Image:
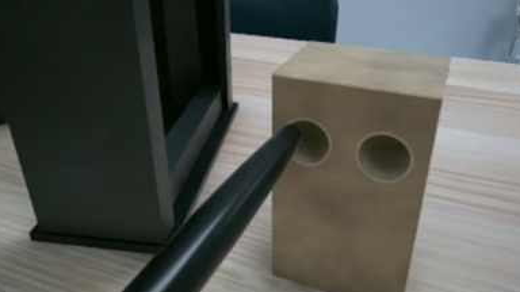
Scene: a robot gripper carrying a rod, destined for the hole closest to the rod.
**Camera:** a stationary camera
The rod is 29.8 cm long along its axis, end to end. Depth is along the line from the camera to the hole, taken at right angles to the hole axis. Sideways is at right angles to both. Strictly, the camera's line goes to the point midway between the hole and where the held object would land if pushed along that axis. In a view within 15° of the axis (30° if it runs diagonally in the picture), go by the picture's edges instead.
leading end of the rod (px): (294, 132)
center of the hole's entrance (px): (305, 142)
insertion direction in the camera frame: [0.42, -0.43, 0.80]
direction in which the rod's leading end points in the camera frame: [0.42, -0.42, 0.80]
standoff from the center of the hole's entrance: 6 mm
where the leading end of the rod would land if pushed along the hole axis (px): (300, 123)
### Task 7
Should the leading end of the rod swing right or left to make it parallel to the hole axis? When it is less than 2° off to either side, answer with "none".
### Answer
none
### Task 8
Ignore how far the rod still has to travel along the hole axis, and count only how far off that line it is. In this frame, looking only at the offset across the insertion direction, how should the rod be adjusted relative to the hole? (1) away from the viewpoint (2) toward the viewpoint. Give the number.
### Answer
1
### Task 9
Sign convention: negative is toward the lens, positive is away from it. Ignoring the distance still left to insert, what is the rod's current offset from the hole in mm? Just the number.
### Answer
-5
